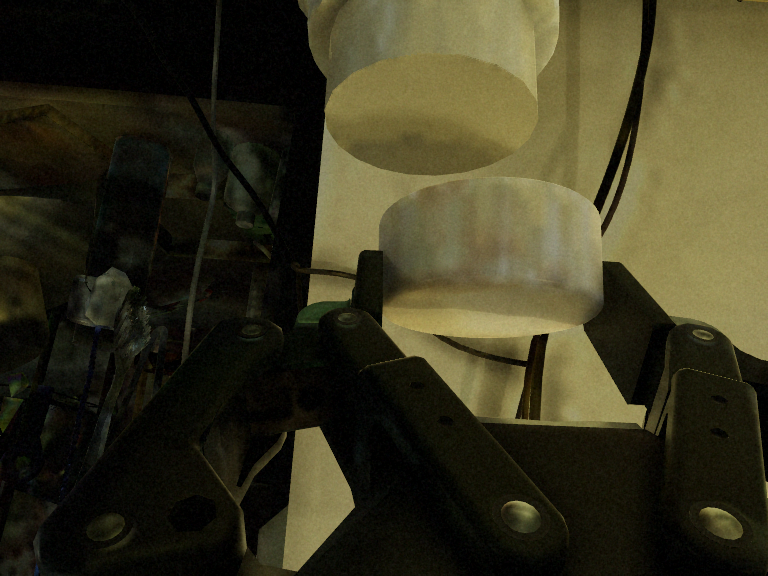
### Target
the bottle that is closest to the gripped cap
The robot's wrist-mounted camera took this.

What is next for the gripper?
Move the gripped cap 15.3 mm to the left and 23.6 mm toward the viewer. Then slide it straight on.

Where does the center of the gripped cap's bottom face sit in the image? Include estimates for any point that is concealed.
[486, 225]

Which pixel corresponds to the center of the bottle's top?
[430, 125]

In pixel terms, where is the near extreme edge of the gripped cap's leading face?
[491, 173]

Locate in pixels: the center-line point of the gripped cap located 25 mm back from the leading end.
[487, 309]

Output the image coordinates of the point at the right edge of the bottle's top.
[539, 121]

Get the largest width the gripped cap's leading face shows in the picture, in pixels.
219 px

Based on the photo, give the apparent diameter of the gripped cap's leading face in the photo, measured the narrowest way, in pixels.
88 px

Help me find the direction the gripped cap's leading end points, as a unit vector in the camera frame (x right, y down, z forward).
[0.04, -0.95, 0.30]

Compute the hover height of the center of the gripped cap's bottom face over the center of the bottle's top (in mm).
18.7 mm

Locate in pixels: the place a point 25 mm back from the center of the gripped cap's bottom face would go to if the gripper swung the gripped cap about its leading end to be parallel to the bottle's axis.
[487, 309]

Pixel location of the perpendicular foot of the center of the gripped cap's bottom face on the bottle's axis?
[429, 189]

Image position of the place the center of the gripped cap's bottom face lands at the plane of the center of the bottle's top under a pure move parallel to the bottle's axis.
[485, 167]
